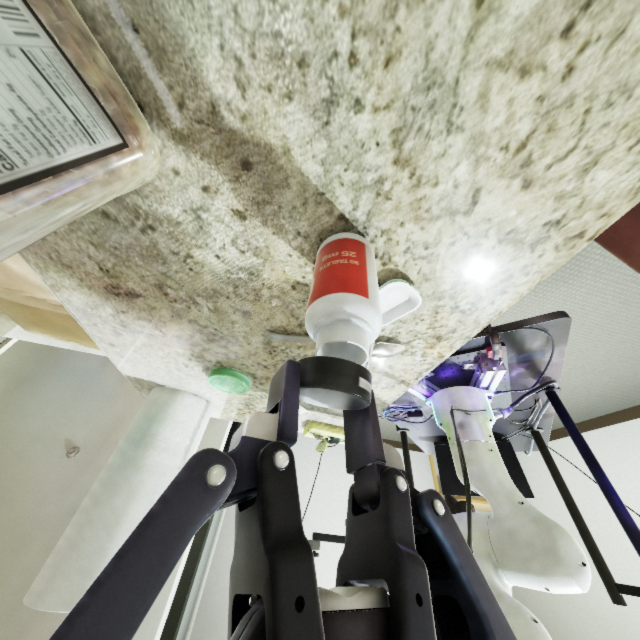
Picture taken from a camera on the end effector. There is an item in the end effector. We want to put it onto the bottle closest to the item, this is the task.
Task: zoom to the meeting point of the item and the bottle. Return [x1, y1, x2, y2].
[270, 290, 390, 410]
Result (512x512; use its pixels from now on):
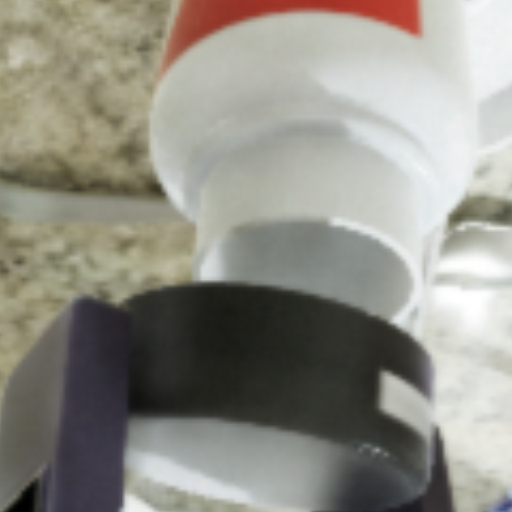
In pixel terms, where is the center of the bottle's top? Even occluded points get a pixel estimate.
(306,284)
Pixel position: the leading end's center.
(267,349)
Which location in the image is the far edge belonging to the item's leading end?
(269,400)
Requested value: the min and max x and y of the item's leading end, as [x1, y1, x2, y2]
[107, 279, 434, 404]
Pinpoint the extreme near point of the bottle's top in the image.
(311,214)
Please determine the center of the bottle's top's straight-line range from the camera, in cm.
13.8 cm
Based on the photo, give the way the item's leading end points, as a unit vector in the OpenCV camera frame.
[0.16, -0.83, 0.53]
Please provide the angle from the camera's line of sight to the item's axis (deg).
70
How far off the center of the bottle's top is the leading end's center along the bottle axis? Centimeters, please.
1.49 cm
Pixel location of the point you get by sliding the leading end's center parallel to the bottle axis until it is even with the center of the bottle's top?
(274,249)
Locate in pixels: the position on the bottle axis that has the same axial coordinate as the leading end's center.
(302,383)
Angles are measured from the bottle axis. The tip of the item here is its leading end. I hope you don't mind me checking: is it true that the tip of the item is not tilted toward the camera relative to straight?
No
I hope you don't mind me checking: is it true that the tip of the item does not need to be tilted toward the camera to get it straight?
Yes
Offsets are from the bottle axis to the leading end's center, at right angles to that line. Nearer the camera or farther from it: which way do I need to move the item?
Farther from it.
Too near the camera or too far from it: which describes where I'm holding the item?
Too near the camera.
